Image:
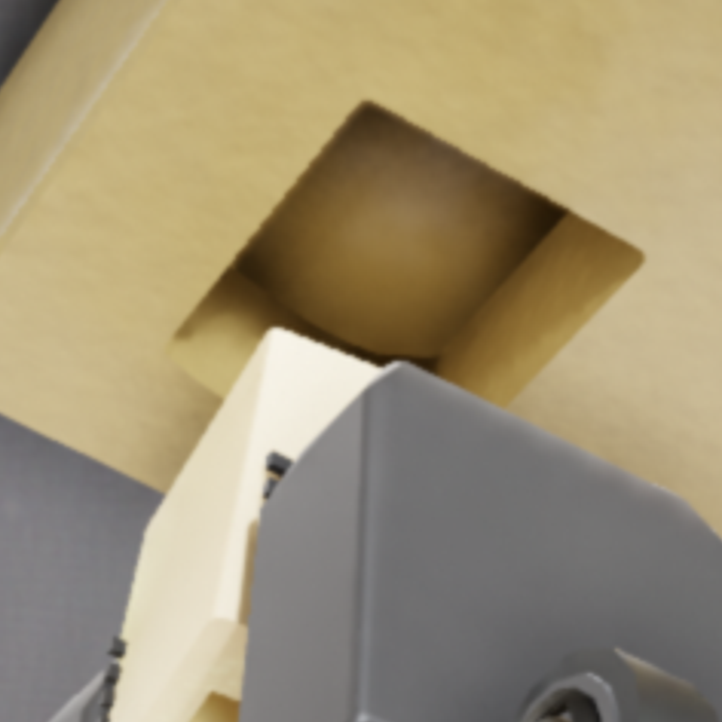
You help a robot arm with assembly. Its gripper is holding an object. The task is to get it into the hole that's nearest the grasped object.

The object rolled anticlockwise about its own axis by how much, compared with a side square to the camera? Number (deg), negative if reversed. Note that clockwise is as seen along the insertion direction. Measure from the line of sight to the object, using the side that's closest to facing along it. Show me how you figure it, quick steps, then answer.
Across its leading end, its midline runs from (201, 438) to (468, 542)
Square to the camera, that would run from (192, 466) to (481, 514)
So it's rolled about 18° clockwise
=> -18
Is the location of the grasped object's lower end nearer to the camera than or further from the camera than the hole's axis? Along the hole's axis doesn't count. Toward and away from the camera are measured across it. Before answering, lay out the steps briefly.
Leading end at (336, 490), hole at (389, 315)
Gap along the axis ≈ 7.1 mm
Pushed straight in, it lands at (344, 386)
Its miss has a component of 74.0 px further from the camera
Scale that way ≈ 16.27 px/mm
Offset = 74.0 / 16.27 = 4.5 mm
=> Further
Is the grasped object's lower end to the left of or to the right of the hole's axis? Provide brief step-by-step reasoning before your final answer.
Leading end at (336, 490), hole at (389, 315)
Gap along the axis ≈ 7.1 mm
Pushed straight in, it lands at (344, 386)
Its miss has a component of 40.4 px to the left
Scale that way ≈ 21.55 px/mm
Offset = 40.4 / 21.55 = 1.9 mm
=> Left
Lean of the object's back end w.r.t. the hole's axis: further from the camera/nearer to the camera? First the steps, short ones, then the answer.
If it were straight, the object would be seen about 44° from end-on
It's seen about 48° from end-on
Its back end leans 48 - 44 = 4° further from the camera, so its leading end points nearer to the camera
=> Further
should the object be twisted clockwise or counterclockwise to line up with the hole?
clockwise
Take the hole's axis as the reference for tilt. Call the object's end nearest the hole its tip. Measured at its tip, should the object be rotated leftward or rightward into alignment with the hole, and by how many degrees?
Leftward, 4°
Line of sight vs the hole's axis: 40 degrees
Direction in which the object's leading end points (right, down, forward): [0.15, -0.71, 0.69]
